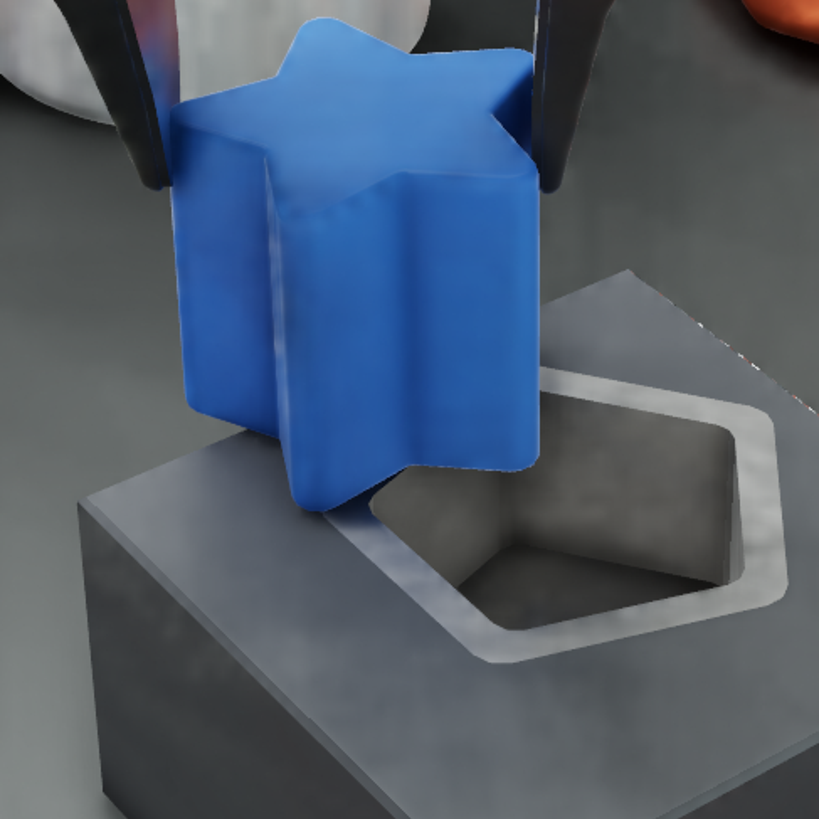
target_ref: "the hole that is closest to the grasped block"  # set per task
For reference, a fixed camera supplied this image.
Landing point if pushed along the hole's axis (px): (379, 404)
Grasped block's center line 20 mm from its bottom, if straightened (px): (375, 260)
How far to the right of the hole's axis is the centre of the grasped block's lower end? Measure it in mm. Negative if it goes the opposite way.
-21.9
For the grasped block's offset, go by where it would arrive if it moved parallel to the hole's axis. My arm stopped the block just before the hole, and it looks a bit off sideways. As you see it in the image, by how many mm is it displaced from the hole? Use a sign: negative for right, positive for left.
+21.9 mm
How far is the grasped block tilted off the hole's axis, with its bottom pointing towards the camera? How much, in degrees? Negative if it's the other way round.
1
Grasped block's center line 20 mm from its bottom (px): (374, 259)
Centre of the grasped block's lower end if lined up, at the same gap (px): (571, 499)
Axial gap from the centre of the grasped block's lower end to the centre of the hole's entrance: 0.6 mm
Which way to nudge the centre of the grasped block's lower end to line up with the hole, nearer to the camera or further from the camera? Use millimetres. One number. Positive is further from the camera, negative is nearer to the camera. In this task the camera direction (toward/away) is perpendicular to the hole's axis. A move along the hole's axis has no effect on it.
-19.0
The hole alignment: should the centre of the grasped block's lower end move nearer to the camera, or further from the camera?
Nearer
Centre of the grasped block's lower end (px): (379, 401)
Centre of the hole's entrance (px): (571, 503)
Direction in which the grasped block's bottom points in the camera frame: [-0.05, 0.84, 0.54]
